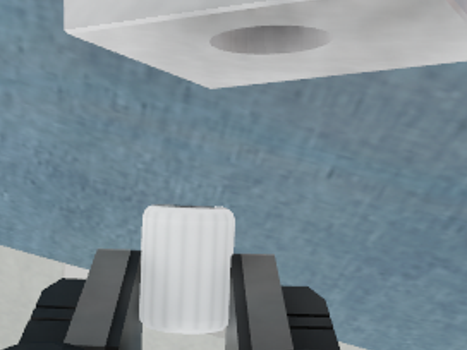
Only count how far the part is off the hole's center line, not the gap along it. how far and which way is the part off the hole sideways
12.8 mm left

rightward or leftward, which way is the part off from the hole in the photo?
leftward

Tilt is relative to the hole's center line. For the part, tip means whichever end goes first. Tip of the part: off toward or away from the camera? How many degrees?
Toward, 5.8°

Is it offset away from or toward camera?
Away

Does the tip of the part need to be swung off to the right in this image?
No.

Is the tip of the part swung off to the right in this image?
Yes.

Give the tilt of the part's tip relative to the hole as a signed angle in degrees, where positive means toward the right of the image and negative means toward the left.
+3.9°
